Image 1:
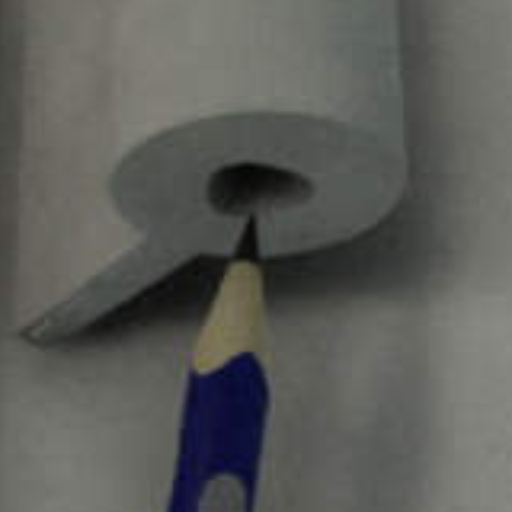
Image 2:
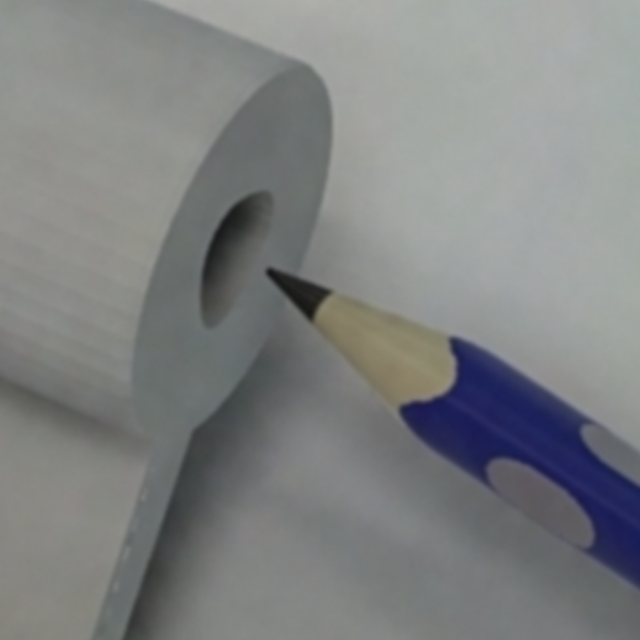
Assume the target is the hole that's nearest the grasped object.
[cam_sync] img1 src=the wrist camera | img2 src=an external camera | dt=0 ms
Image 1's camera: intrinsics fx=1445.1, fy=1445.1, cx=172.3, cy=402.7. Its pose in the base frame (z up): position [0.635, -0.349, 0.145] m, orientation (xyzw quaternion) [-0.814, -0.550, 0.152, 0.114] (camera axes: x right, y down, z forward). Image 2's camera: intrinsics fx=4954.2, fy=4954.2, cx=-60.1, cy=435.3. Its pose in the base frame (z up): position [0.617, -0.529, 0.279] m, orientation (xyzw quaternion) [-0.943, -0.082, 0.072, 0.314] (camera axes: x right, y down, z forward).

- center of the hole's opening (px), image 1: [256, 191]
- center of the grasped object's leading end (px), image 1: [253, 216]
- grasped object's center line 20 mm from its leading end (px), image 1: [218, 435]
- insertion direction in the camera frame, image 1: [0.00, -0.93, 0.36]
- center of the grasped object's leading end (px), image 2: [267, 270]
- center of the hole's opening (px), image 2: [234, 255]
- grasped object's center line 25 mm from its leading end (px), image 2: [580, 479]
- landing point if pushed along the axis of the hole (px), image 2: [231, 255]
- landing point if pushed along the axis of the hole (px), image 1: [252, 189]

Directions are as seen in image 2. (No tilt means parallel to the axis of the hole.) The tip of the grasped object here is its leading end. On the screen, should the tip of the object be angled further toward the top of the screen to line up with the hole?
No

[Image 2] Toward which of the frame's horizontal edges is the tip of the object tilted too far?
Toward the top edge

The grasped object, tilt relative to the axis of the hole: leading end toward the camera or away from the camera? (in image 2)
away

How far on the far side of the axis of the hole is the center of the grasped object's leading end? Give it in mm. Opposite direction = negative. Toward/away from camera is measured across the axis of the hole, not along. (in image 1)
-0.3

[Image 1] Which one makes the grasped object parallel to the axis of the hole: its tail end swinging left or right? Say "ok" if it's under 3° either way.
right
